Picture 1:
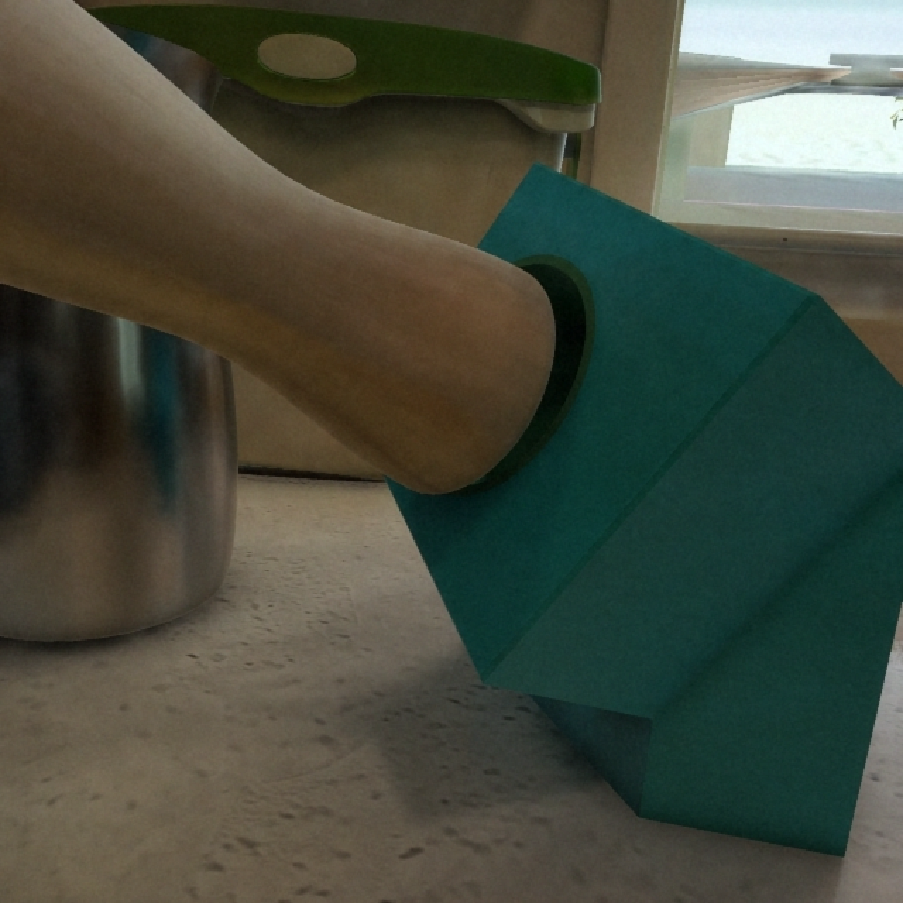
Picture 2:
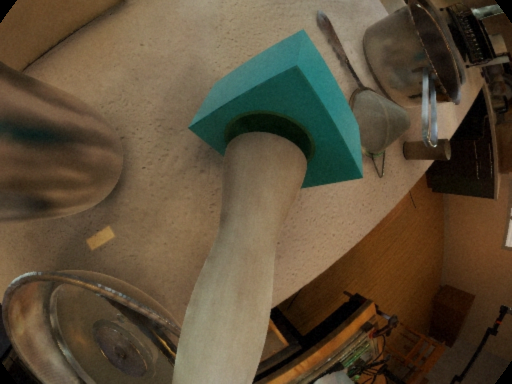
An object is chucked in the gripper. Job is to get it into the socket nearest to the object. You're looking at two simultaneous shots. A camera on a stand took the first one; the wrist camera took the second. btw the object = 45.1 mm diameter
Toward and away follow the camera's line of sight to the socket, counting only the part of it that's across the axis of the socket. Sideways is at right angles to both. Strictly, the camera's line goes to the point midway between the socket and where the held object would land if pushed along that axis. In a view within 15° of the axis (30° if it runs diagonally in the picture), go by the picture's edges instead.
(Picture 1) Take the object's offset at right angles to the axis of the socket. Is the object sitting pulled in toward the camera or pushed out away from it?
Pulled in toward the camera, 3.1 mm.
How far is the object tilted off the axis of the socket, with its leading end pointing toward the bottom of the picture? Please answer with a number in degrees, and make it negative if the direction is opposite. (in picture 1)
-1
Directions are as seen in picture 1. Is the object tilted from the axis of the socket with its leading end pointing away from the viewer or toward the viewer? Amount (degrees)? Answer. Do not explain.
0 deg
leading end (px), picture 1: (472, 385)
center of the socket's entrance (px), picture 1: (489, 372)
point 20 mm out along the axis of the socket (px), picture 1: (410, 326)
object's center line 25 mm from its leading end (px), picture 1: (364, 327)
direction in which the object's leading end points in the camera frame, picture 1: [0.74, 0.33, 0.58]
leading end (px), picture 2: (266, 156)
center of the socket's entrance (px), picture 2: (268, 145)
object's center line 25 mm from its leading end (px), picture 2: (256, 196)
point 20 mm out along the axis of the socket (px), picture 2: (260, 176)
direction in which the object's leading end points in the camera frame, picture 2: [0.22, -0.87, 0.43]
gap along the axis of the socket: 4.1 mm
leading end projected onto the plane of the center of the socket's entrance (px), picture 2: (268, 151)
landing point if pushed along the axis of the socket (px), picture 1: (488, 394)
